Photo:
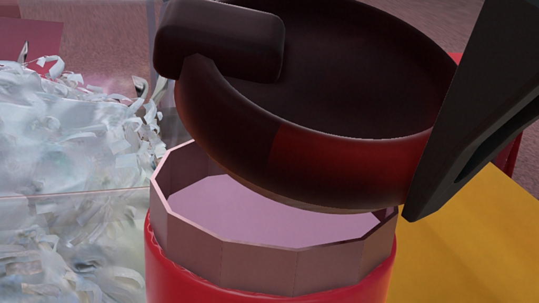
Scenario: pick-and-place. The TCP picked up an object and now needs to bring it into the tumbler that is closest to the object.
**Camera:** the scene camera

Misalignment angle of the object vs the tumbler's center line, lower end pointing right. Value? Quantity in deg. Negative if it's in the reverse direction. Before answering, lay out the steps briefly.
Lower end at [311, 130]
30 mm back along its center line: [336, 47]
If it were straight, that would be at [323, 35]
The difference has a component of 14.2 px right
At about 3.56 px/mm, that's 14.2 / 3.56 = 4.0 mm
Its rear end leans asin(4.0 / 30) = 8° that way, so its lower end points left
Answer: -8
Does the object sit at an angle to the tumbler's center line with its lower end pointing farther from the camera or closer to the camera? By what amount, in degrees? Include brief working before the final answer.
If it were straight, the object would be seen about 66° from end-on
It's seen about 54° from end-on
Its rear end leans 66 - 54 = 12° closer to the camera, so its lower end points farther from the camera
Answer: farther, 12 degrees
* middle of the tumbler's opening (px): [276, 180]
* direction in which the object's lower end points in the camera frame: [-0.20, 0.76, 0.62]
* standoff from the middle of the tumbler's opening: 17.3 mm
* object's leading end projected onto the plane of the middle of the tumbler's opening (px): [304, 180]
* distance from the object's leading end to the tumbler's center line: 9.2 mm
